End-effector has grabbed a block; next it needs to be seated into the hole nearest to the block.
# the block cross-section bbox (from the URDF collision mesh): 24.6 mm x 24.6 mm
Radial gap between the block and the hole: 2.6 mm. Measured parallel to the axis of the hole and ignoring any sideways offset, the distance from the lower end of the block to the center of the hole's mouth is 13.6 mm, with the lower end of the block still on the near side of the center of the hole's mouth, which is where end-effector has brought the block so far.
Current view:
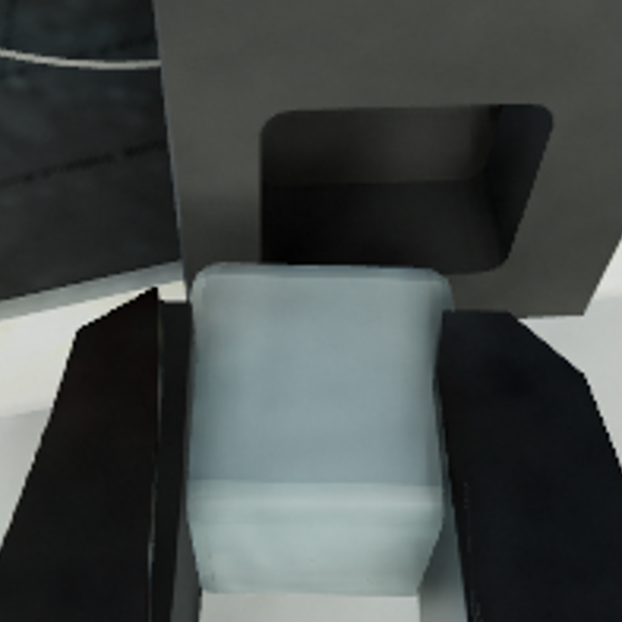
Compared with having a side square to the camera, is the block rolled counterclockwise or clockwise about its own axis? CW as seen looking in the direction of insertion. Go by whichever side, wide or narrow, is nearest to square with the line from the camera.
clockwise
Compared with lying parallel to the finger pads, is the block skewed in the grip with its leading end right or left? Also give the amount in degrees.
left, 0.2°
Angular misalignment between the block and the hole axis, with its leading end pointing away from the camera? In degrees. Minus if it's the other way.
0.0
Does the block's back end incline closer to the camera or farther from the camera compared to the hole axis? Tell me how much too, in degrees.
0.0°
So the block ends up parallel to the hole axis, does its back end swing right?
yes
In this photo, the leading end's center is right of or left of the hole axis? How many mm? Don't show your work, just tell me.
left, 9.9 mm
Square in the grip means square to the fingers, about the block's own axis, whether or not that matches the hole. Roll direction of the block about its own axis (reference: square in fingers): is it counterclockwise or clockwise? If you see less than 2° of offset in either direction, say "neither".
neither
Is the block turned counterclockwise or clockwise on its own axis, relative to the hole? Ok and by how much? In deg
counterclockwise, 0.3°
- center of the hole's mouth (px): (396, 201)
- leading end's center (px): (318, 322)
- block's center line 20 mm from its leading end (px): (317, 511)
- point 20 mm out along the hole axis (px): (421, 360)
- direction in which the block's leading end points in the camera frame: [0.01, -0.81, 0.58]
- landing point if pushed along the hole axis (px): (308, 218)
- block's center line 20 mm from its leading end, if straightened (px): (335, 509)
